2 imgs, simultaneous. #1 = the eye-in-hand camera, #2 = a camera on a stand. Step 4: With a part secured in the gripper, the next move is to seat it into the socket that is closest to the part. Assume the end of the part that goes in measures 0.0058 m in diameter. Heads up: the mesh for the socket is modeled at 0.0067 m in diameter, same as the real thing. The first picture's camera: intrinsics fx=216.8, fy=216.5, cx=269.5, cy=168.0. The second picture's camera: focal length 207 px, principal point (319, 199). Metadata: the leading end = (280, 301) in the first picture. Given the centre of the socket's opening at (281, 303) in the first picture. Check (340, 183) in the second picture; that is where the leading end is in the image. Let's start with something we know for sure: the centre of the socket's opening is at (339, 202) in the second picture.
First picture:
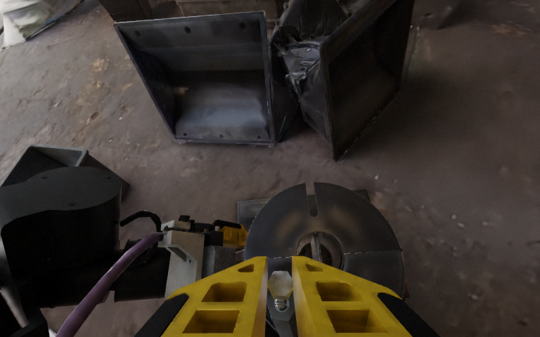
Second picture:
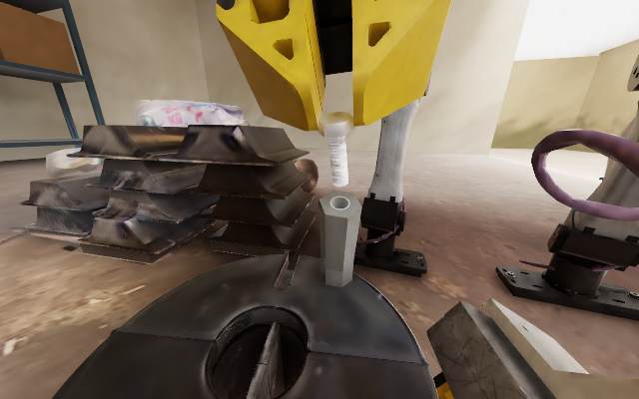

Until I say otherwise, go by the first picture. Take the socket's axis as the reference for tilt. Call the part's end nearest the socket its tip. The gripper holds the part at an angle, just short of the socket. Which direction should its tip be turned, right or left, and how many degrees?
Right, 6 degrees
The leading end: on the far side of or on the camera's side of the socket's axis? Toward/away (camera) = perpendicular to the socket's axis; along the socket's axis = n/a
camera's side
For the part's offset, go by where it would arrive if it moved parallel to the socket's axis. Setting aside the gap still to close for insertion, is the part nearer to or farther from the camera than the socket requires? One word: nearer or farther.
nearer
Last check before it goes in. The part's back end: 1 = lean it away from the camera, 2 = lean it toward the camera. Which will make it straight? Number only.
1
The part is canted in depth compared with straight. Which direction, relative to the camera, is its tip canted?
Away from the camera
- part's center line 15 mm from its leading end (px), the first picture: (280, 290)
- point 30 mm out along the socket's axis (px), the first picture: (274, 279)
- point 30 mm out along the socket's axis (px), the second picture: (344, 128)
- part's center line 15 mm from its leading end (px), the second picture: (337, 145)
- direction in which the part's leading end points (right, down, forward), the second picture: [0.14, 0.76, 0.64]
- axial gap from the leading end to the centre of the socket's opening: 8.2 mm
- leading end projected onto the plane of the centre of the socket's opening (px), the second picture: (339, 199)
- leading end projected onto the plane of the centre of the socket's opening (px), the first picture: (282, 307)
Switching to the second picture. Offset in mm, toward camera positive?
-1.9 mm
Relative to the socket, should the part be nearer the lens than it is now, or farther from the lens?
Nearer
